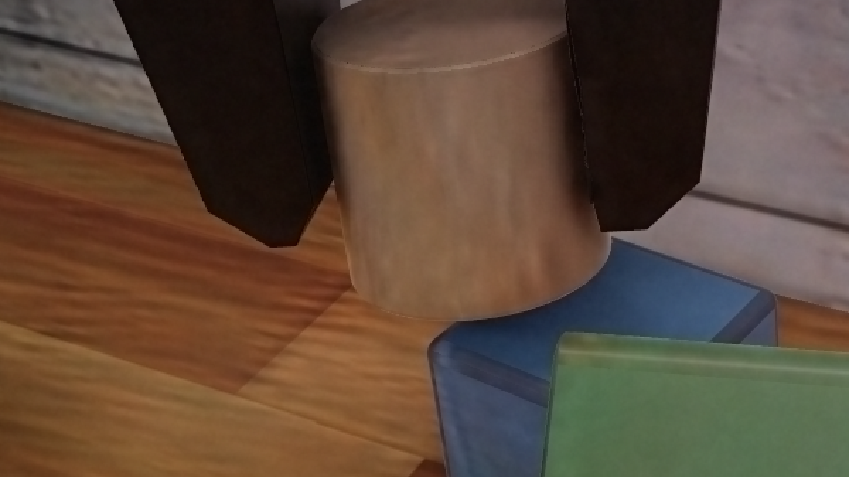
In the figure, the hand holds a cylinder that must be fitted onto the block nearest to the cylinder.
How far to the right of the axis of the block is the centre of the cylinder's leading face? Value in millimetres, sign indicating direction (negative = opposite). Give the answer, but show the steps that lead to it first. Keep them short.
Bottom at x=482, y=260, block at x=602, y=315
Gap along the axis ≈ 8.2 mm
Pushed straight on, it lands at x=490, y=319
Its miss has a component of 112.0 px left
Scale that way ≈ 8.76 px/mm
Offset = 112.0 / 8.76 = 12.8 mm
So: -12.8
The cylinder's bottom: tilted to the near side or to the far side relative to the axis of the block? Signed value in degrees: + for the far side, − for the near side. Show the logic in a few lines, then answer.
Bottom at x=482, y=260
20 mm back along its center line: x=459, y=95
If it were straight, that would be at x=461, y=106
The difference has a component of 13.2 px to the far side
At about 4.57 px/mm, that's 13.2 / 4.57 = 2.9 mm
Its tail end leans asin(2.9 / 20) = 8° that way, so its bottom points to the near side
So: -8
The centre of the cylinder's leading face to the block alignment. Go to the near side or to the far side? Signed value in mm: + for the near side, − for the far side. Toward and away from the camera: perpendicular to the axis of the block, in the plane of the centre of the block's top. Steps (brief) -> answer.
Bottom at x=482, y=260, block at x=602, y=315
Gap along the axis ≈ 8.2 mm
Pushed straight on, it lands at x=490, y=319
Its miss has a component of 10.3 px to the far side
Scale that way ≈ 5.2 px/mm
Offset = 10.3 / 5.2 = 2.0 mm
So: 2.0
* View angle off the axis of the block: 53 degrees
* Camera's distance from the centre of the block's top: 20.7 cm
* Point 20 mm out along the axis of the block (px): x=588, y=167
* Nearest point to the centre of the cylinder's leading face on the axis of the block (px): x=597, y=256
